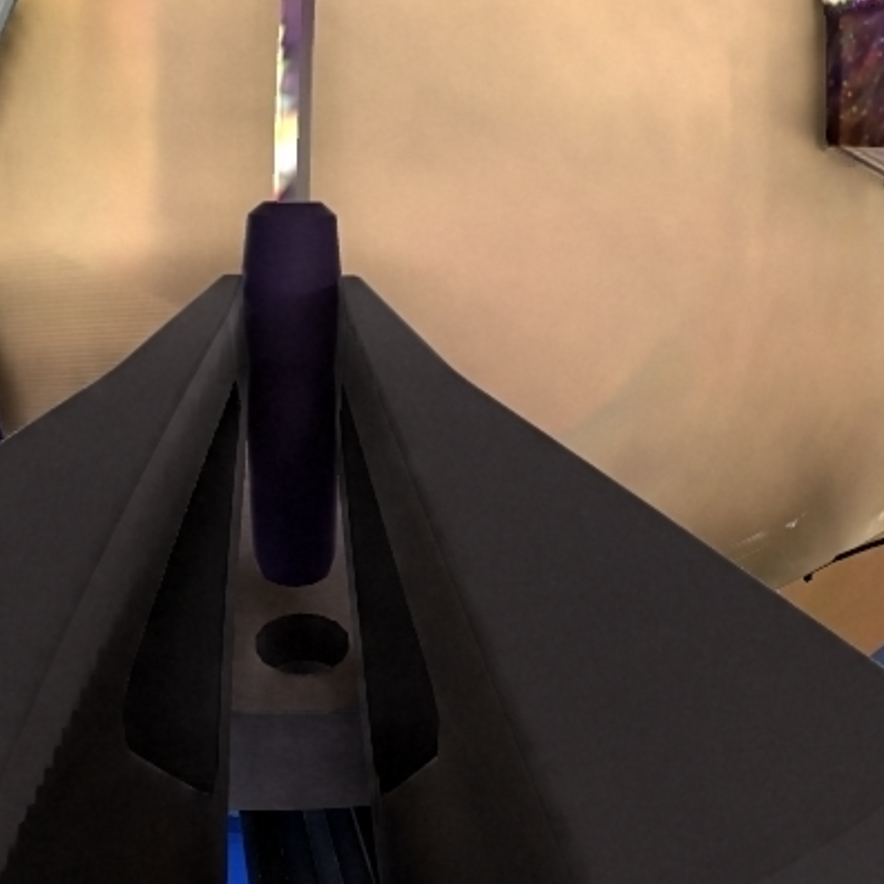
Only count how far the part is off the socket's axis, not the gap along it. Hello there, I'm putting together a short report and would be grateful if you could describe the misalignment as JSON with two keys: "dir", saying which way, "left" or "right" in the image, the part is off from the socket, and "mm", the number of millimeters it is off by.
{"dir": "left", "mm": 0.6}

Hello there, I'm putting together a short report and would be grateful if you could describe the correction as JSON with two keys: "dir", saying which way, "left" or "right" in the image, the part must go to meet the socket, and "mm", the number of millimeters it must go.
{"dir": "right", "mm": 0.6}

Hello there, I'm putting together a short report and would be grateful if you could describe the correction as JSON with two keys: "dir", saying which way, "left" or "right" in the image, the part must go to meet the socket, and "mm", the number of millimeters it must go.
{"dir": "right", "mm": 0.6}

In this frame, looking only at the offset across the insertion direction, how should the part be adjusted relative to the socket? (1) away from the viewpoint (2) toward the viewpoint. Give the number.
2

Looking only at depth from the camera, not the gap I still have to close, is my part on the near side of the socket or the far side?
It's on the far side.
